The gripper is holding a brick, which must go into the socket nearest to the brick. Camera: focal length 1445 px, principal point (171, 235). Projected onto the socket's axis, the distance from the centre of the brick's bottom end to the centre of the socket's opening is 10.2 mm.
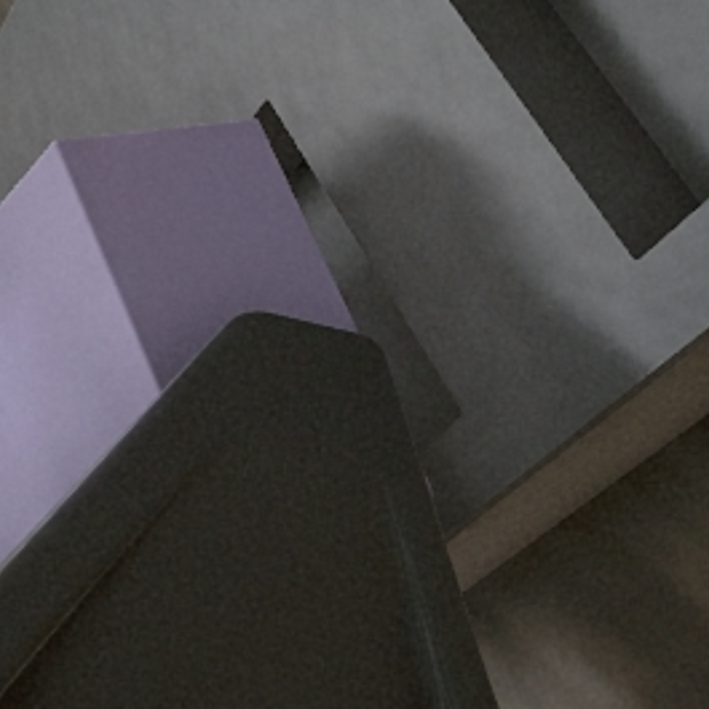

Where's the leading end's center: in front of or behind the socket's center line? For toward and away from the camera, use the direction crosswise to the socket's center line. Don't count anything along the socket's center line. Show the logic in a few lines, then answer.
Leading end at (231, 382), socket at (265, 351)
Gap along the axis ≈ 10.2 mm
Pushed straight in, it lands at (321, 359)
Its miss has a component of 52.3 px toward the viewer
Scale that way ≈ 7.51 px/mm
Offset = 52.3 / 7.51 = 7.0 mm
So: In front
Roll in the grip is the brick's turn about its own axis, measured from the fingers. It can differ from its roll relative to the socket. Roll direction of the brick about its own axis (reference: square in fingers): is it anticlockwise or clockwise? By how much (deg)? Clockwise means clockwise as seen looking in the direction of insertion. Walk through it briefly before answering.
Across its leading end, its midline runs from (158, 215) to (311, 564)
Square in the fingers, that would run from (156, 216) to (313, 563)
So it's rolled about 1° clockwise
So: Clockwise, 1°
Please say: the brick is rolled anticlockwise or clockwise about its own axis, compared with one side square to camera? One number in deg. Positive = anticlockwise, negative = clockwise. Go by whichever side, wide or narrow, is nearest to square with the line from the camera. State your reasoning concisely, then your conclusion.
Across its leading end, its midline runs from (158, 215) to (311, 564)
Square to the camera, that would run from (184, 197) to (280, 573)
So it's rolled about 15° anticlockwise
So: 15
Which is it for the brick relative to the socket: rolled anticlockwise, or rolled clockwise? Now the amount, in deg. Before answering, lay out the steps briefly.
Across its leading end, its midline runs from (158, 215) to (311, 564)
Matched to the socket, that would run from (146, 228) to (326, 553)
So it's rolled about 8° clockwise
So: Clockwise, 8°
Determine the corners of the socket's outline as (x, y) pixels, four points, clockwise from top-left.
(267, 97), (463, 413), (263, 588), (114, 304)
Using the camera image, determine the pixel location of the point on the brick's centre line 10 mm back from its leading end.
(134, 407)
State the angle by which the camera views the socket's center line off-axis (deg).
50°
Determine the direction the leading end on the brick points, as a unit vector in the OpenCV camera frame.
[0.78, -0.13, 0.61]
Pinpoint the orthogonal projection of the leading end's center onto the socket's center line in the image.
(177, 373)
